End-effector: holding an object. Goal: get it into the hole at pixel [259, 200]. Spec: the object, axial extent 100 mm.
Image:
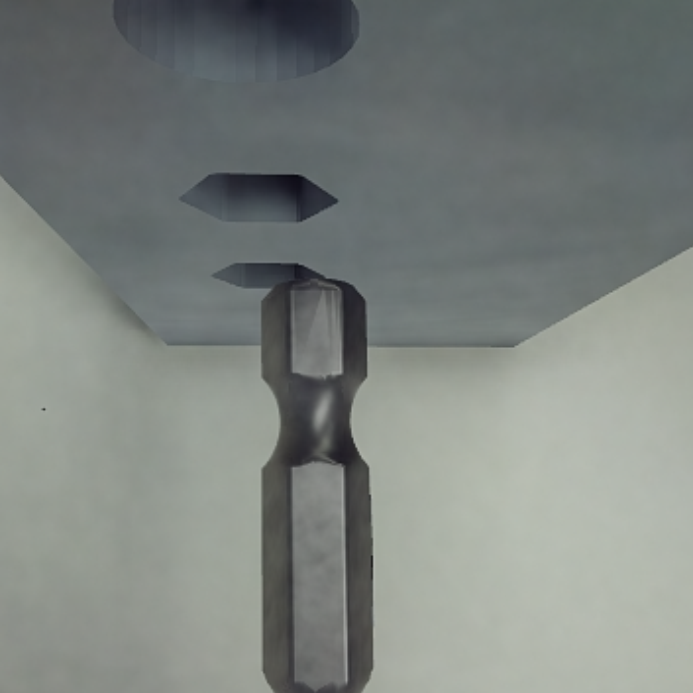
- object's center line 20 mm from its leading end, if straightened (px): [313, 589]
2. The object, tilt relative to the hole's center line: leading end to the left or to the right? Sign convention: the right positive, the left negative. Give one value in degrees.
-1
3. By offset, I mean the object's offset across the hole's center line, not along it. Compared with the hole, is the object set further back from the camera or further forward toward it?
Further forward
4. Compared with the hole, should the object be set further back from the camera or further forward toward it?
Further back
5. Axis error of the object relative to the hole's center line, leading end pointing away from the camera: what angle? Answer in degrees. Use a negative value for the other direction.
0
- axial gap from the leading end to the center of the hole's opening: 9.3 mm
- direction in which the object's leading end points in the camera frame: [-0.02, -0.99, 0.15]
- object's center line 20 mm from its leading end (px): [317, 590]
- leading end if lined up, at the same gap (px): [258, 313]
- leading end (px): [313, 286]
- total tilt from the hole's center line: 1 deg
